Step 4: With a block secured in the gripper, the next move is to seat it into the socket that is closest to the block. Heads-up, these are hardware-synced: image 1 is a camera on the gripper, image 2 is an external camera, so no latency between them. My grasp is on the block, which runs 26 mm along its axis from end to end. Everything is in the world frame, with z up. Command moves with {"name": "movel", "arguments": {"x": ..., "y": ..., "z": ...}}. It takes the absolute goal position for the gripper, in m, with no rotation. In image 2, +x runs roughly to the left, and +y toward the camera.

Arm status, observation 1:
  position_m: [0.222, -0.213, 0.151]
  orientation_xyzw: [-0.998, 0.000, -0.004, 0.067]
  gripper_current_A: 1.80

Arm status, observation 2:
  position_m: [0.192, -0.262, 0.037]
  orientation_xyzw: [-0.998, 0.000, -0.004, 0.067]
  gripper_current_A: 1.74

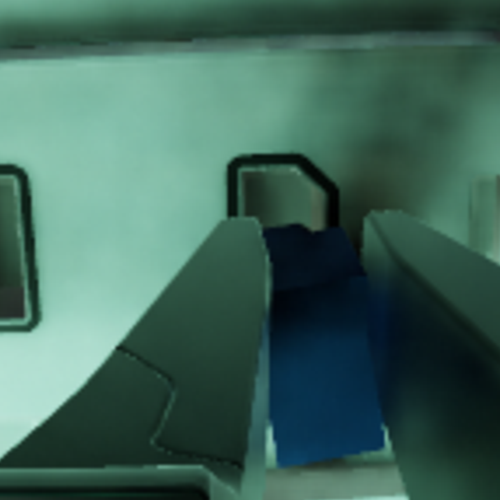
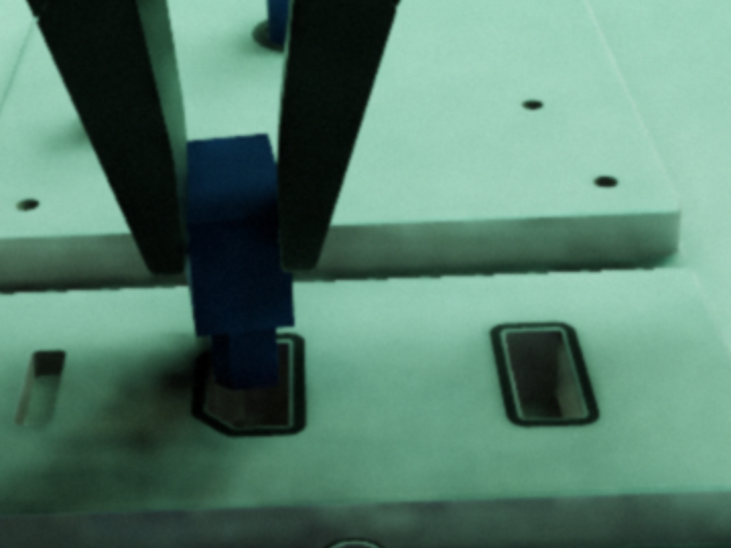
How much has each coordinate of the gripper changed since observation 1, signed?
[-0.030, -0.049, -0.114]
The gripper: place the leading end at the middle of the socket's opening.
{"name": "movel", "arguments": {"x": 0.191, "y": -0.256, "z": 0.036}}
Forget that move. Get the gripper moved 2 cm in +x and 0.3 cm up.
{"name": "movel", "arguments": {"x": 0.212, "y": -0.262, "z": 0.040}}
